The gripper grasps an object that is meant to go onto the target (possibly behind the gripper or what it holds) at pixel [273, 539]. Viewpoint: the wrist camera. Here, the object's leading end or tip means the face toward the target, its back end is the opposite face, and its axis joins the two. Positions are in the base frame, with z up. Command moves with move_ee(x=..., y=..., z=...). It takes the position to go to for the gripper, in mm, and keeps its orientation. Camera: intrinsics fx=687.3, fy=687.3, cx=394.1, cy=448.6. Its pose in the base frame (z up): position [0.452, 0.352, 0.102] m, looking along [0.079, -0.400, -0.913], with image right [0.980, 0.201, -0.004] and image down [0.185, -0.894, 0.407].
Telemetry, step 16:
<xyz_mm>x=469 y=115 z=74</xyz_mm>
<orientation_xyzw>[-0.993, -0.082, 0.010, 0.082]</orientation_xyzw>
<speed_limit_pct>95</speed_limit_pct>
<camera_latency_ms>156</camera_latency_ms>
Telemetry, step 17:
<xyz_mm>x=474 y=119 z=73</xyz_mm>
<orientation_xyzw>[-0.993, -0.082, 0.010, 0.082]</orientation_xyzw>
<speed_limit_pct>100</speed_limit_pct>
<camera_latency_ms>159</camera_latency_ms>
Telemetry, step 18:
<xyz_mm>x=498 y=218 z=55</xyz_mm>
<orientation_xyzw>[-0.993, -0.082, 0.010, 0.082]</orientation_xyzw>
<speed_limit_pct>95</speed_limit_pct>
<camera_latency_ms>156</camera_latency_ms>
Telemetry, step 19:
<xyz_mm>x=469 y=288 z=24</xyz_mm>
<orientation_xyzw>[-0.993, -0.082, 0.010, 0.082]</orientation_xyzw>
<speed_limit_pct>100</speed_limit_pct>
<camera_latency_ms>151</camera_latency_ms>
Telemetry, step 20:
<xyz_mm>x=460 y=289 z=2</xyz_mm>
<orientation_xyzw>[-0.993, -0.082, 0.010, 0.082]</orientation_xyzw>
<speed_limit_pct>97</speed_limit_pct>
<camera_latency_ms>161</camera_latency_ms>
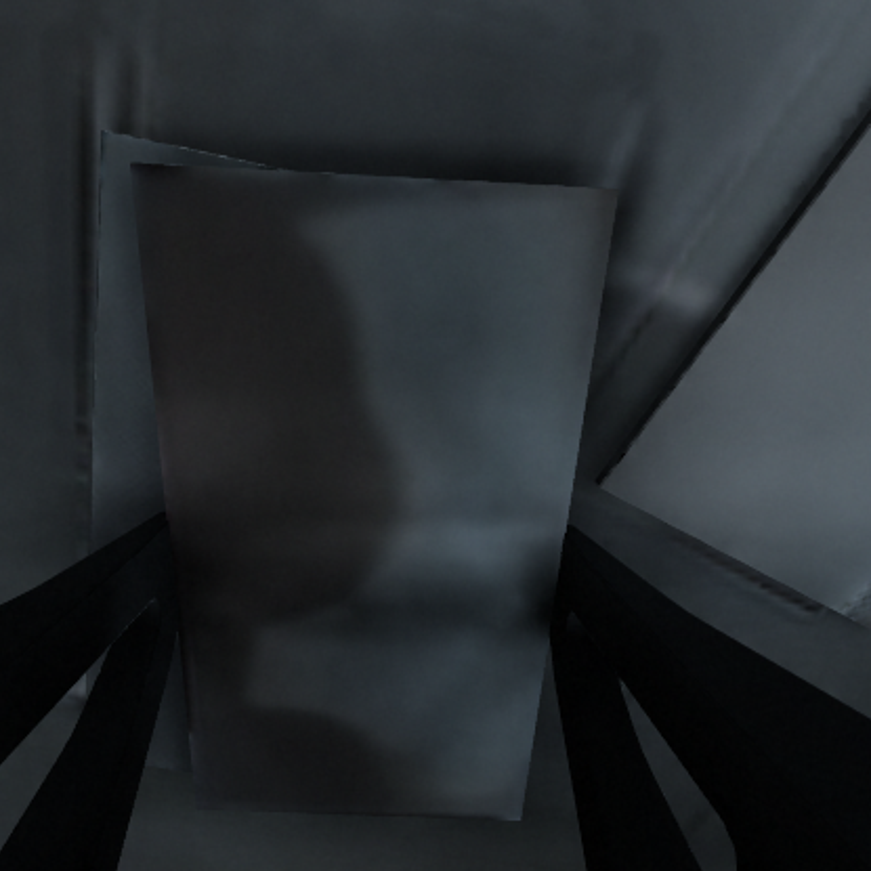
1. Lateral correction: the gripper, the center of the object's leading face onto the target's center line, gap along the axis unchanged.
move_ee(x=444, y=287, z=2)

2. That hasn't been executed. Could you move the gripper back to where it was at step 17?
move_ee(x=474, y=119, z=73)

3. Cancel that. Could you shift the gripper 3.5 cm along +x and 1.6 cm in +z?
move_ee(x=495, y=289, z=18)
